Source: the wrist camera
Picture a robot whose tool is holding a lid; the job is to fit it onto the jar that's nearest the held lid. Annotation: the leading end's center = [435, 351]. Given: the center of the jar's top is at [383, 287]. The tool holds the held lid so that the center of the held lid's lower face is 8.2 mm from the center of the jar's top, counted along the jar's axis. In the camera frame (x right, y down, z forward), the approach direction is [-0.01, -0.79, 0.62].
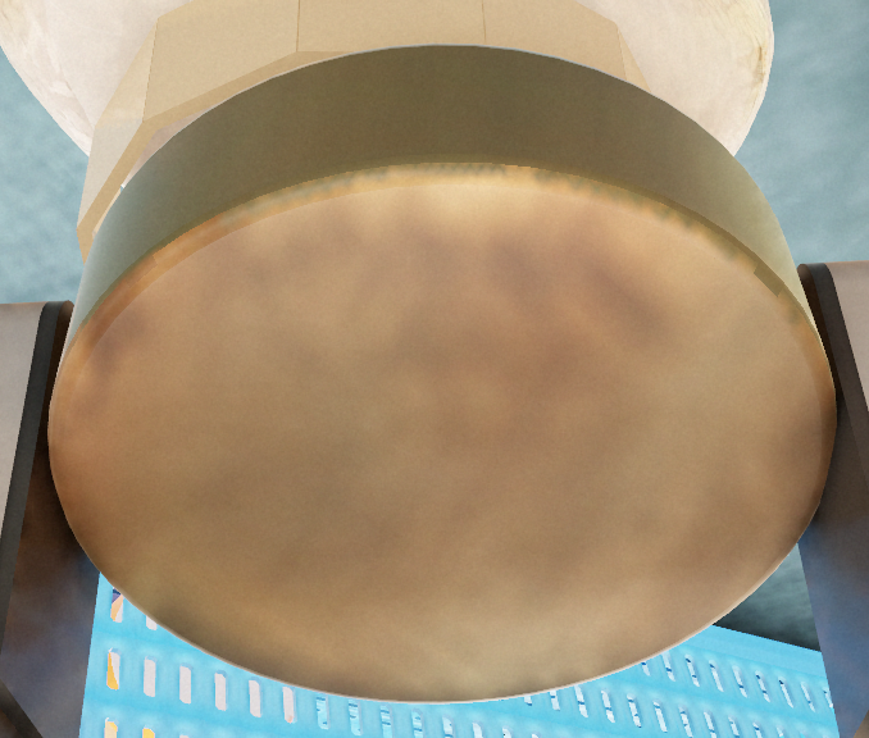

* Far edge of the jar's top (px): [391, 457]
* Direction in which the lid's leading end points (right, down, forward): [0.00, -0.68, 0.73]
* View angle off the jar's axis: 48.6°
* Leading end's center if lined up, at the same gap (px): [384, 353]
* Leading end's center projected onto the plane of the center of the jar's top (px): [432, 284]
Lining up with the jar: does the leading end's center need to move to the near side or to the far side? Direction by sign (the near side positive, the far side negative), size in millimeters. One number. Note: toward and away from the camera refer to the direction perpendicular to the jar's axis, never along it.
-0.2
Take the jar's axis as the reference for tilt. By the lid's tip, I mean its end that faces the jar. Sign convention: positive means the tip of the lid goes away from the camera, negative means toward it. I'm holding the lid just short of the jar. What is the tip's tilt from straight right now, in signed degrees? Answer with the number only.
9.0
